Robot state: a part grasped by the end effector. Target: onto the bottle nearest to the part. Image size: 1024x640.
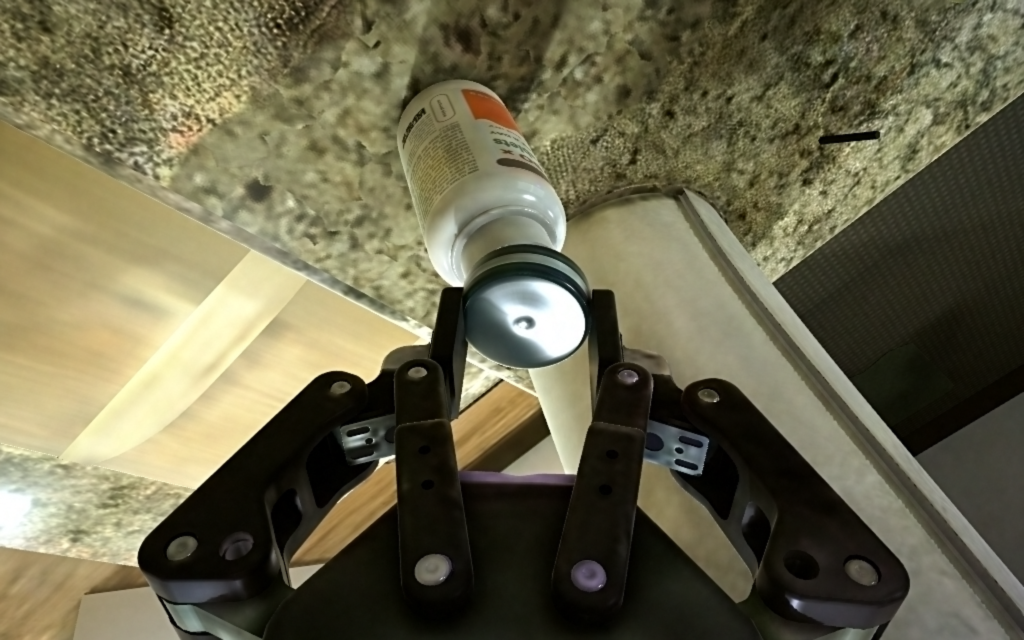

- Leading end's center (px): (526, 296)
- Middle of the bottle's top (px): (516, 280)
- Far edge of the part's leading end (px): (543, 342)
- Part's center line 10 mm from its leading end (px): (524, 316)
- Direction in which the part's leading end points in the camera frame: [0.07, -0.65, 0.75]
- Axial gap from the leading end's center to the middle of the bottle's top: 10.1 mm
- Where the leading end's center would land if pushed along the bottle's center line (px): (518, 276)

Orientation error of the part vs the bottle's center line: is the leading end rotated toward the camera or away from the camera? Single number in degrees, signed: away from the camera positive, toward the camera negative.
9

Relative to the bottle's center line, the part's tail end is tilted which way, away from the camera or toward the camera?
Toward

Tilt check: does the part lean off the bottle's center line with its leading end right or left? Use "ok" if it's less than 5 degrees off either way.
Right

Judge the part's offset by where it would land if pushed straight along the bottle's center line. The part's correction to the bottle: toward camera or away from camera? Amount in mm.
Away from camera, 1.5 mm.

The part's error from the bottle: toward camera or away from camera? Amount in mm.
Toward camera, 1.5 mm.
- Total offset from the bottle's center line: 1.8 mm
